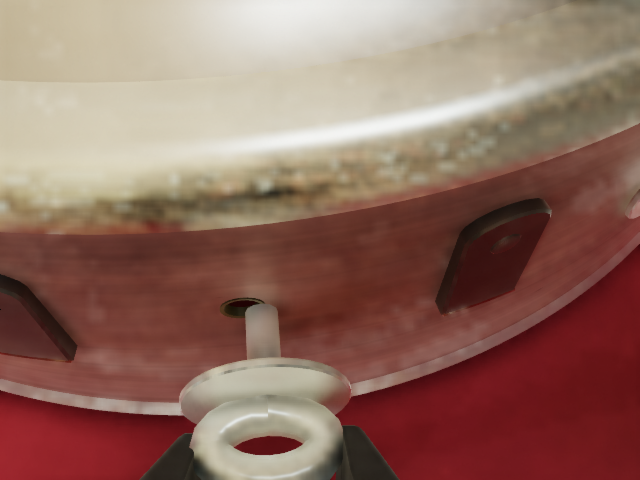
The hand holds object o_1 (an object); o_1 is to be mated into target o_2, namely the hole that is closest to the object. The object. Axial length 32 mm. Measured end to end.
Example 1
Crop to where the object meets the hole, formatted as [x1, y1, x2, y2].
[110, 240, 350, 480]
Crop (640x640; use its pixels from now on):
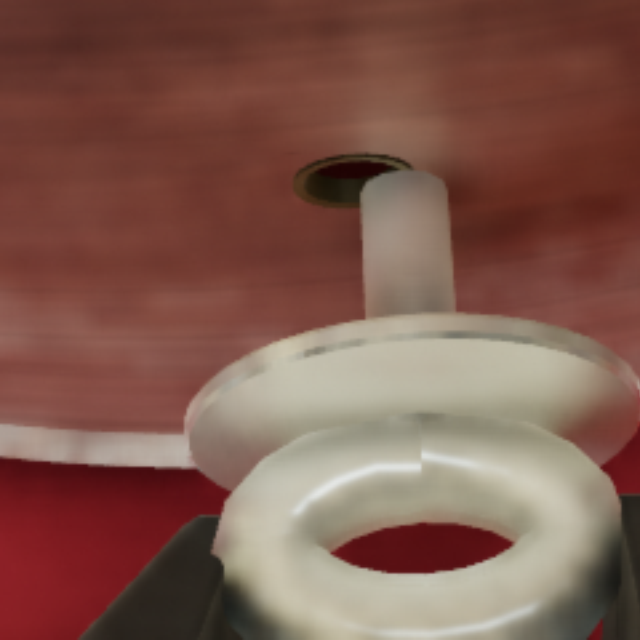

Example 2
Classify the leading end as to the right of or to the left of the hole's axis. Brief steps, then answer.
Leading end at [404, 191], hole at [354, 184]
Gap along the axis ≈ 0.6 mm
Pushed straight in, it lands at [403, 183]
Its miss has a component of 48.9 px to the right
Scale that way ≈ 15.58 px/mm
Offset = 48.9 / 15.58 = 3.1 mm
Final answer: right

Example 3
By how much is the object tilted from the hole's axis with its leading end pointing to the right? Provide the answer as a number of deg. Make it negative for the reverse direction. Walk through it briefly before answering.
Leading end at [404, 191]
20 mm back along its center line: [420, 490]
If it were straight, that would be at [426, 501]
The difference has a component of 6.2 px to the left
At about 17.09 px/mm, that's 6.2 / 17.09 = 0.4 mm
Its tail end leans asin(0.4 / 20) = 1° that way, so its leading end points to the right
Final answer: 1

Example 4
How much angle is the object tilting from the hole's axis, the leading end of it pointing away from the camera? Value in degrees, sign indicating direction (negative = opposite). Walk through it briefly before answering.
If it were straight, the object would be seen about 66° from end-on
It's seen about 60° from end-on
Its tail end leans 66 - 60 = 6° nearer to the camera, so its leading end points further from the camera
Final answer: 6

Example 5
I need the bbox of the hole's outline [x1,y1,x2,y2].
[306, 164, 402, 204]

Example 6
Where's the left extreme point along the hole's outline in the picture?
[305, 188]

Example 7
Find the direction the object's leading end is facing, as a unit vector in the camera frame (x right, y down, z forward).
[-0.10, -0.81, 0.58]
